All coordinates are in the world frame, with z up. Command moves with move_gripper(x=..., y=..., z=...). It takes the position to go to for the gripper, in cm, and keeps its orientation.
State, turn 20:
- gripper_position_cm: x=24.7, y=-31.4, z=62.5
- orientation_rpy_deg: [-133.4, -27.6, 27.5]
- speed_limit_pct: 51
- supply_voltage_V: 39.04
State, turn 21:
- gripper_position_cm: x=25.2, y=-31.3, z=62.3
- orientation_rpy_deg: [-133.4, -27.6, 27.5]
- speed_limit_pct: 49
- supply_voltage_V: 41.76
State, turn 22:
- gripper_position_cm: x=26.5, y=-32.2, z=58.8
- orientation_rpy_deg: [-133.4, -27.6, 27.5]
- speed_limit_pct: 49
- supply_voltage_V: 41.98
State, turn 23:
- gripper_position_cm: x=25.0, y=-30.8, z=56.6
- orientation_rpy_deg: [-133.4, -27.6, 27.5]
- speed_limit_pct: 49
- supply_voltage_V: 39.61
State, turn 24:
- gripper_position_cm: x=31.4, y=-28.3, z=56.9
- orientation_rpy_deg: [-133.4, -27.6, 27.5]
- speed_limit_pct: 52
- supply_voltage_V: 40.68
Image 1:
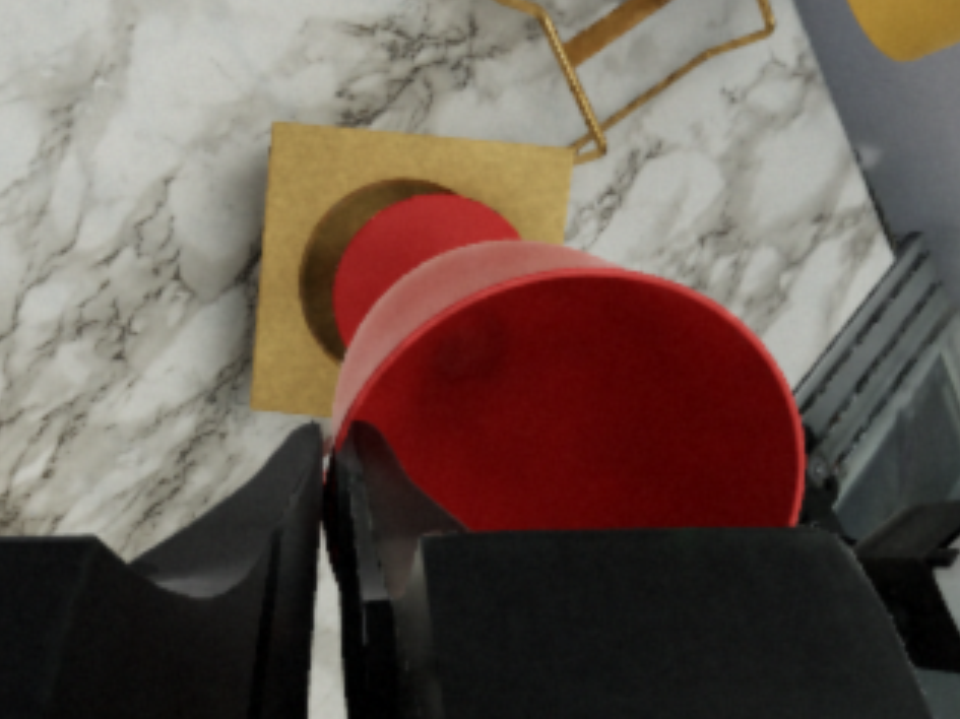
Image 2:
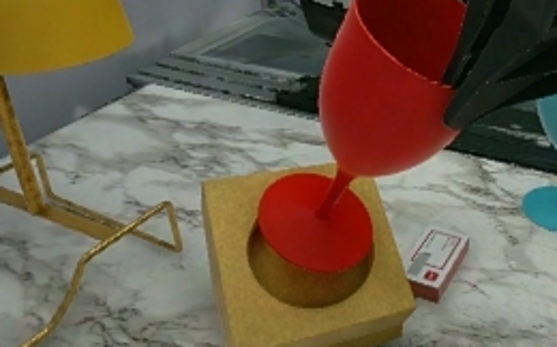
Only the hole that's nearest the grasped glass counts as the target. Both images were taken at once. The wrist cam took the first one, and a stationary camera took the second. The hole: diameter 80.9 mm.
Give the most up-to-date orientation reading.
[-133.4, -27.6, 27.5]
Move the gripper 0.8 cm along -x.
move_gripper(x=30.6, y=-28.3, z=56.9)
